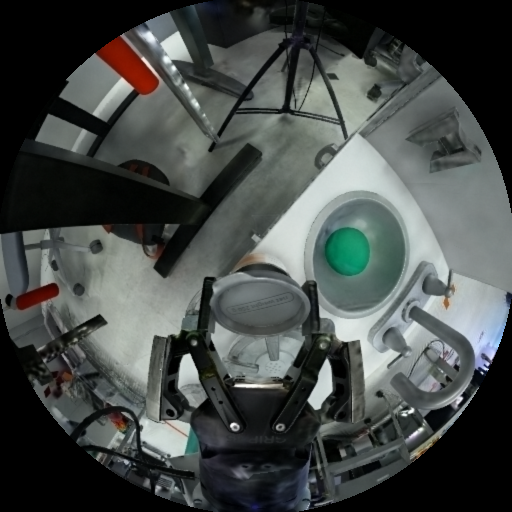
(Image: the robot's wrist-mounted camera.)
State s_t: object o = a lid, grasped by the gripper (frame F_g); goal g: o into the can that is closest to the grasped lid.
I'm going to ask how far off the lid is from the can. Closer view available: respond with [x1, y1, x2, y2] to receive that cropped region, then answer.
[150, 210, 340, 400]
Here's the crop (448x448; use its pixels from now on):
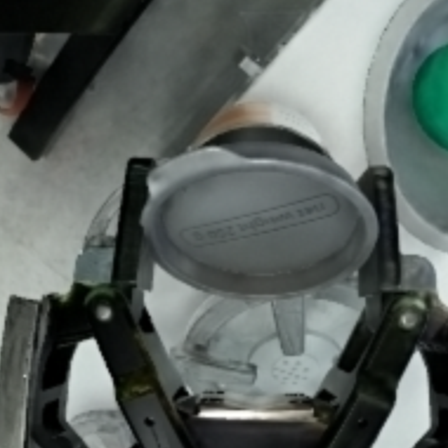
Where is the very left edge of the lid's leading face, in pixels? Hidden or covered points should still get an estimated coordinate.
(156, 215)
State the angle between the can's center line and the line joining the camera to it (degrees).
23
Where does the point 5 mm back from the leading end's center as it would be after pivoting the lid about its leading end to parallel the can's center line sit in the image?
(259, 226)
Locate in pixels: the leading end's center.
(259, 219)
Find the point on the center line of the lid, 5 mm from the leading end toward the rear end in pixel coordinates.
(258, 233)
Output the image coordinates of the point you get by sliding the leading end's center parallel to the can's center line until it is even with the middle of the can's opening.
(259, 189)
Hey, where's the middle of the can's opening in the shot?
(257, 211)
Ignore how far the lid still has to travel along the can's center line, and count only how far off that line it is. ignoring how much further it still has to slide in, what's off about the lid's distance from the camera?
it's too close
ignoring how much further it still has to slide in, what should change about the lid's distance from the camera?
make it farther
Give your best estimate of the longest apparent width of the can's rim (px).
172
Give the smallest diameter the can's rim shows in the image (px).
158
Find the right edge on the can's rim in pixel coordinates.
(344, 212)
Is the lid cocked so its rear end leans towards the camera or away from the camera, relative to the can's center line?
away
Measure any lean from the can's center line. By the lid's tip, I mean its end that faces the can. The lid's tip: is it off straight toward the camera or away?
Toward, by 28°.
